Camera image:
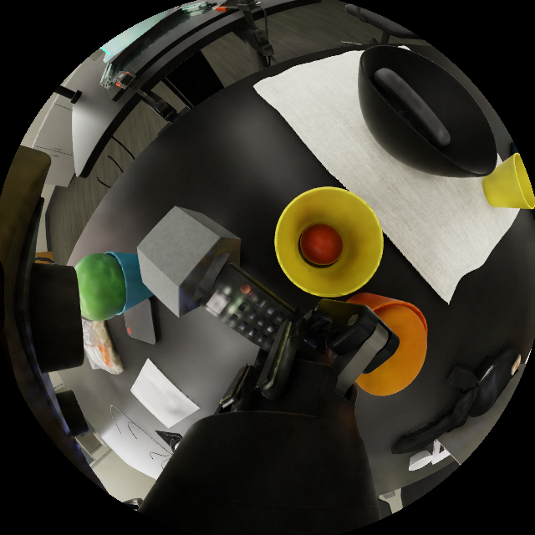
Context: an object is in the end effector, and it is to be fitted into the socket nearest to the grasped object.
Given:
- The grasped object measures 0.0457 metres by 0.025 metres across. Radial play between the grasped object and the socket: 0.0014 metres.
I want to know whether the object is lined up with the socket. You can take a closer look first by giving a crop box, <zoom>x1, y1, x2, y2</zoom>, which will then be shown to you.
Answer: <zoom>160, 210, 290, 340</zoom>
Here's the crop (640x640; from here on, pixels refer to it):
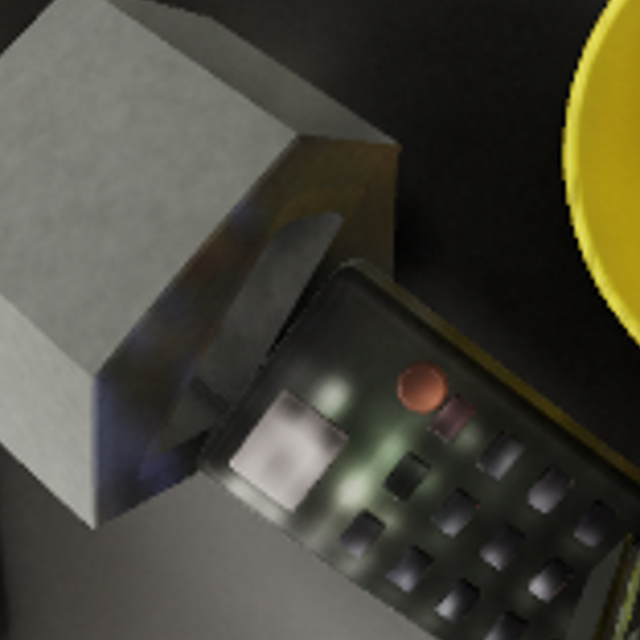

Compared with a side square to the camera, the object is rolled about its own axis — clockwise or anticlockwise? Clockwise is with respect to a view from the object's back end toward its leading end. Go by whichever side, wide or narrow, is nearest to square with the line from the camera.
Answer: anticlockwise

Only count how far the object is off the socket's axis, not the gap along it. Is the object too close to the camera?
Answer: No.

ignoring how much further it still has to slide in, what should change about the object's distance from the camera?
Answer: make it closer

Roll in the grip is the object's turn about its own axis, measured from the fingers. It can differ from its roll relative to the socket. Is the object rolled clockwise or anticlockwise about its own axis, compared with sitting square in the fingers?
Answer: clockwise

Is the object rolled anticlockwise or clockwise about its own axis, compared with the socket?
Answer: clockwise

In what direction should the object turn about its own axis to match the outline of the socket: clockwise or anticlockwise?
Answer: anticlockwise

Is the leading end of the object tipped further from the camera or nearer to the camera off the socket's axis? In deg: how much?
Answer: nearer, 14 degrees

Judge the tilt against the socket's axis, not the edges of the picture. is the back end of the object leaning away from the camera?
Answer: yes

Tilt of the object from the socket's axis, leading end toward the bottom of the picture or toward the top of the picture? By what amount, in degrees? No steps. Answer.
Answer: up, 1 degree

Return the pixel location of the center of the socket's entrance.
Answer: [250, 331]

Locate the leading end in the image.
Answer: [273, 354]

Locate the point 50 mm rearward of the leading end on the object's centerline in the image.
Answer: [494, 519]

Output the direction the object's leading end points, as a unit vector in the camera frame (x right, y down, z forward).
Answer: [-0.78, -0.62, -0.12]

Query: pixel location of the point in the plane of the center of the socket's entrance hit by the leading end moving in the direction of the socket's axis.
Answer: [258, 341]

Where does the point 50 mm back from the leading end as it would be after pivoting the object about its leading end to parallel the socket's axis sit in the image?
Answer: [503, 522]

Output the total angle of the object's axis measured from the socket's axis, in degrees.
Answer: 14 degrees
